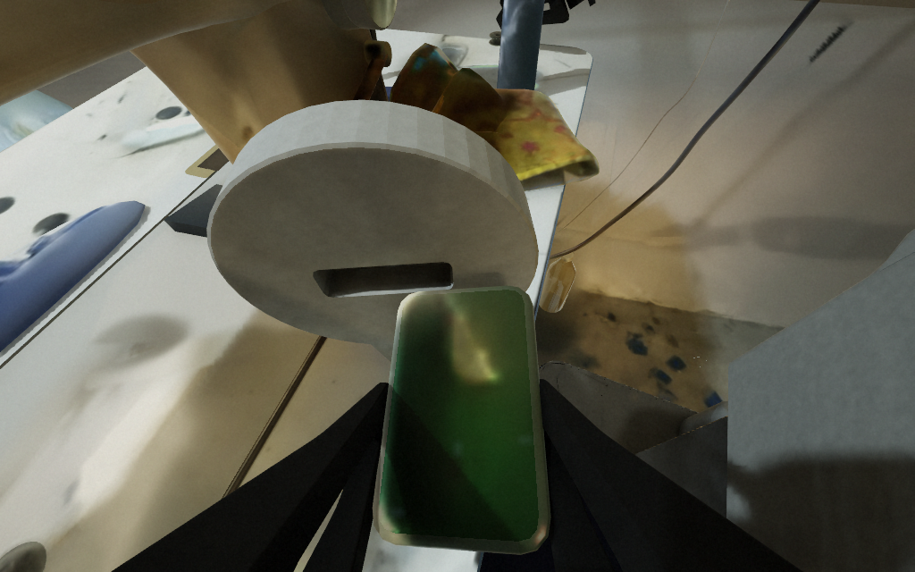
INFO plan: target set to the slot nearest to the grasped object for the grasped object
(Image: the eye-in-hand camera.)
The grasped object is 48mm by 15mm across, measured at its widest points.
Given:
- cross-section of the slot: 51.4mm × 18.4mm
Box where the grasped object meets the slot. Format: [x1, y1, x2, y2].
[200, 12, 760, 572]
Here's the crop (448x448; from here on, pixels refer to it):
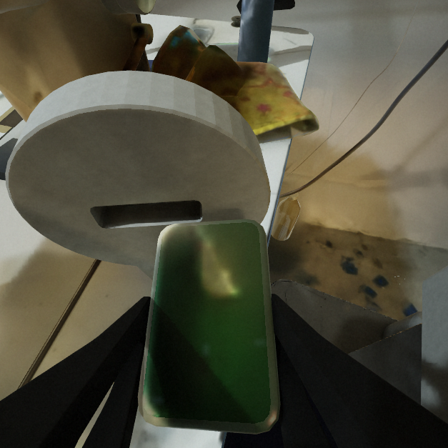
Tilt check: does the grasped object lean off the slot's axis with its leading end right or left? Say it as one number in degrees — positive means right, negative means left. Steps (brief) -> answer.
Leading end at (212, 226)
50 mm back along its center line: (209, 344)
If it were straight, that would be at (222, 342)
The difference has a component of 11.6 px left
At about 2.7 px/mm, that's 11.6 / 2.7 = 4.3 mm
Its tail end leans asin(4.3 / 50) = 5° that way, so its leading end points right
So: 5
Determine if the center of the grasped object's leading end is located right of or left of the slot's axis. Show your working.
Leading end at (212, 226), slot at (148, 215)
Gap along the axis ≈ 8.6 mm
Pushed straight in, it lands at (211, 211)
Its miss has a component of 62.6 px right
Scale that way ≈ 2.1 px/mm
Offset = 62.6 / 2.1 = 29.8 mm
So: Right
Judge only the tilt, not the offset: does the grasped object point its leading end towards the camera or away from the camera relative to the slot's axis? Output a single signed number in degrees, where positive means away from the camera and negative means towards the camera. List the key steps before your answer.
If it were straight, the grasped object would be seen about 57° from end-on
It's seen about 62° from end-on
Its tail end leans 62 - 57 = 5° away from the camera, so its leading end points towards the camera
So: -5
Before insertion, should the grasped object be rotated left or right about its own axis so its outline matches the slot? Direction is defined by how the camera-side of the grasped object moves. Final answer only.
Right
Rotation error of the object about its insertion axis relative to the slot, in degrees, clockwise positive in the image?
-10
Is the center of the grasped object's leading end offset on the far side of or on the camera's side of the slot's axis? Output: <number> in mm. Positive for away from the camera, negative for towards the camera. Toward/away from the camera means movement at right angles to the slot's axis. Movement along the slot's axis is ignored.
-2.5
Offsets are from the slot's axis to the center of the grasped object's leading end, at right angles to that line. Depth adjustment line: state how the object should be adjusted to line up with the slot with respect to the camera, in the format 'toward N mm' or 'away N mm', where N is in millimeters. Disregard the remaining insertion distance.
away 2.5 mm
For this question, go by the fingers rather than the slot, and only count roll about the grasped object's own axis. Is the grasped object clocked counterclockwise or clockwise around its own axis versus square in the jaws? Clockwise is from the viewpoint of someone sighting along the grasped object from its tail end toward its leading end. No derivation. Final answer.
Counterclockwise
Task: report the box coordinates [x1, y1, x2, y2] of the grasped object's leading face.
[165, 216, 257, 235]
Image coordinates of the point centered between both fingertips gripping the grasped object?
(208, 307)
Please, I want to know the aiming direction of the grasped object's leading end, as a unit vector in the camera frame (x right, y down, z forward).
[0.03, -0.87, 0.49]
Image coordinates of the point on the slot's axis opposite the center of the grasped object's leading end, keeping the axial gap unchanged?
(147, 230)
